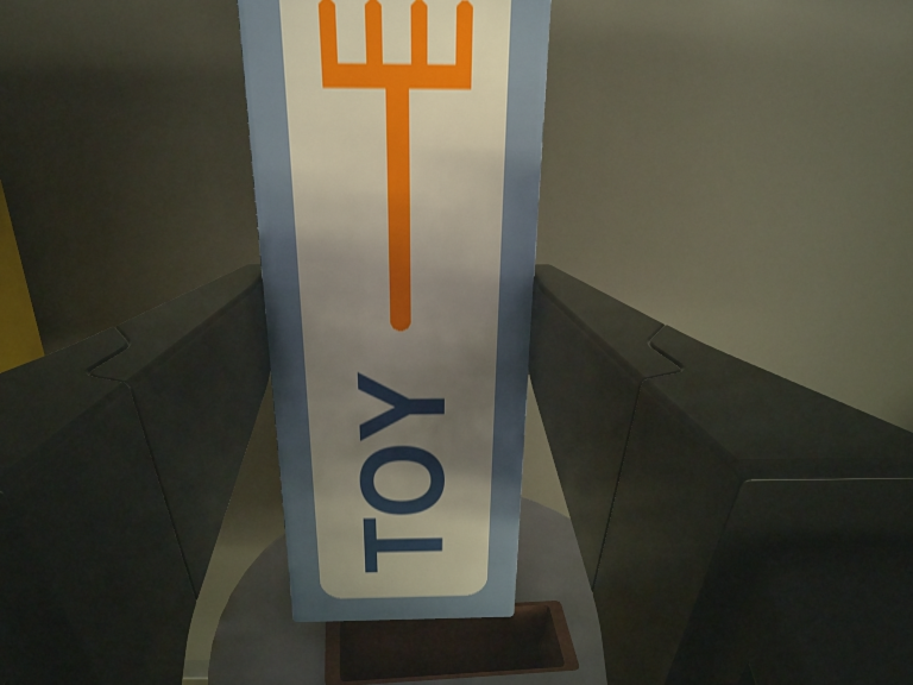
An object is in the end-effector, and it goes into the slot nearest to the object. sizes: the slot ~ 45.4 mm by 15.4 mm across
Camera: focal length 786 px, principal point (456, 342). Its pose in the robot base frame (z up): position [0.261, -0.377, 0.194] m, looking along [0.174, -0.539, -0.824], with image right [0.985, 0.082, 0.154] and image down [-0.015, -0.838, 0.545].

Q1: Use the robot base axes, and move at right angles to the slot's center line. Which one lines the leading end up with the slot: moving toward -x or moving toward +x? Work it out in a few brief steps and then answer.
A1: Move to the right ≈ 10.0 mm, along [0.98, 0.00, 0.20]
Move further from the camera ≈ 1.1 mm, along [0.20, 0.00, -0.98]
x: 10.0 × 0.98 + 1.1 × 0.2 = 10.0 mm
So: +x
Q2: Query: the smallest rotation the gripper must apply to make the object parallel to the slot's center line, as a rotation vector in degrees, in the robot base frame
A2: [9, 0, -2]
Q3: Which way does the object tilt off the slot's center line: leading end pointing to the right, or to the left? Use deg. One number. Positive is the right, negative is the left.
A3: 4
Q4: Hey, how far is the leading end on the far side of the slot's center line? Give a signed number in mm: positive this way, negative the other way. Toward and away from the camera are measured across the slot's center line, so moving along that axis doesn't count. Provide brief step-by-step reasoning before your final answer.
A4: Leading end at (404, 598), slot at (450, 640)
Gap along the axis ≈ 13.0 mm
Pushed straight in, it lands at (401, 640)
Its miss has a component of 4.6 px nearer to the camera
Scale that way ≈ 4.17 px/mm
Offset = 4.6 / 4.17 = 1.1 mm
So: -1.1
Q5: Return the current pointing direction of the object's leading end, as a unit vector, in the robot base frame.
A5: [0.04, -0.99, 0.15]
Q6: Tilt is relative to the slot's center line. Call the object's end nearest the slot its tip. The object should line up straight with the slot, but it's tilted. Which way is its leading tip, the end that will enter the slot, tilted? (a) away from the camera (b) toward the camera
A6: b
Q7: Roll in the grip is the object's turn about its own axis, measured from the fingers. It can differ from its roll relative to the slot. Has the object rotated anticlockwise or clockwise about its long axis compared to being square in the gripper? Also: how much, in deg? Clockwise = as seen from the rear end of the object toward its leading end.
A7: 0°
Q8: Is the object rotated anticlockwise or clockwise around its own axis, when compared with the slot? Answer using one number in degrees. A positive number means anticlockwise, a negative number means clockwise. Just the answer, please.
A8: -5
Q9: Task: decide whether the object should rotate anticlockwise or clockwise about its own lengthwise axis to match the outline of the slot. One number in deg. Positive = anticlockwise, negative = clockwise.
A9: 5
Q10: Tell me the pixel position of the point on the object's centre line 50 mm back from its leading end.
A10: (401, 370)
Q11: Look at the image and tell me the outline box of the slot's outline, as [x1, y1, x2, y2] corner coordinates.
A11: [339, 604, 565, 681]
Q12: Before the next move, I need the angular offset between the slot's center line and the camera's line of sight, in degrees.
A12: 37°
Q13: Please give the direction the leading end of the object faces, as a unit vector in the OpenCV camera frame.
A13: [-0.02, 0.91, 0.41]
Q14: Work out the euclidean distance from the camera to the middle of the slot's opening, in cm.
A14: 17.4 cm
